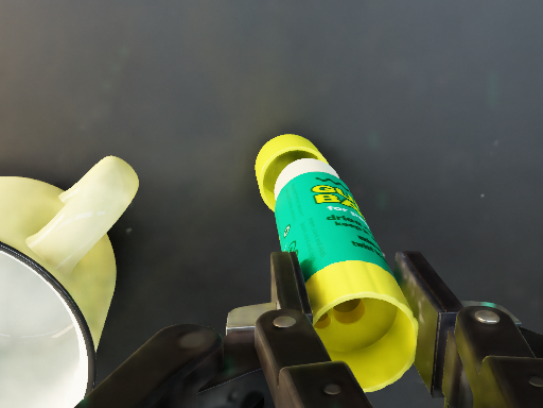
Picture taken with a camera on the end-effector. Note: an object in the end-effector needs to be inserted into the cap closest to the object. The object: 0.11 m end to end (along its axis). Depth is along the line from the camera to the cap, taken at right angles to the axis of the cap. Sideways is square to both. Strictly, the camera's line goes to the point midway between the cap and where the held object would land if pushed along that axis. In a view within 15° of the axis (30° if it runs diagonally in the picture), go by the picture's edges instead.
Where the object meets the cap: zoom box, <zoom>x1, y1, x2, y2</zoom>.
<zoom>220, 110, 440, 330</zoom>
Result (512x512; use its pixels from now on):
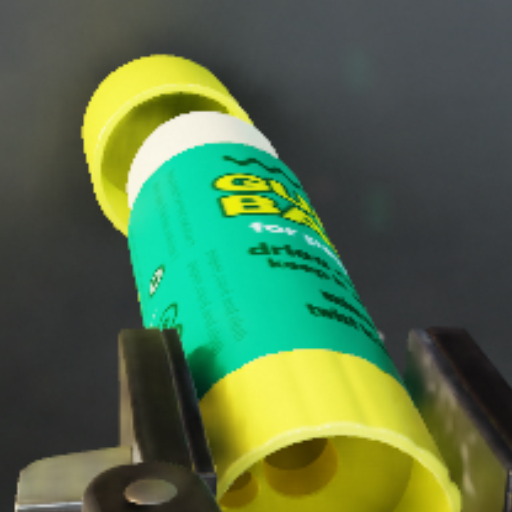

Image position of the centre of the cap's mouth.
(178, 168)

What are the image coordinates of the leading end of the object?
(201, 177)

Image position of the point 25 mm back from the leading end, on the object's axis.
(220, 232)

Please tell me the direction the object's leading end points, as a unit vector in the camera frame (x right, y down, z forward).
[-0.07, -0.38, 0.92]

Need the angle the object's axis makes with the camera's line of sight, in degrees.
21.8

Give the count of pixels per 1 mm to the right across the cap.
5.7

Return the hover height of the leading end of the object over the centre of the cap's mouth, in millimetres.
2.0

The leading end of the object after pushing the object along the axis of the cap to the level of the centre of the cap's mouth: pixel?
(200, 174)

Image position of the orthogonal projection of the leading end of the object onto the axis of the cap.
(179, 171)

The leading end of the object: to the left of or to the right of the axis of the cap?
Right

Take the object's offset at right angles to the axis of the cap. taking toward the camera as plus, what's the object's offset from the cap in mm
-2.8 mm

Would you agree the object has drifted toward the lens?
No

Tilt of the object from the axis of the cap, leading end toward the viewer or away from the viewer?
Toward

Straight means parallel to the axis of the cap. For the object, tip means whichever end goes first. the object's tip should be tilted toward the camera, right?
no

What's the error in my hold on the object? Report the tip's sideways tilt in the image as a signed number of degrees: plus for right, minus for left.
3.4°

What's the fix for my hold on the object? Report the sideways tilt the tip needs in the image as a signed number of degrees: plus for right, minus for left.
-3.4°

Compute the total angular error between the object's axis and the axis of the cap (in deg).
5.2
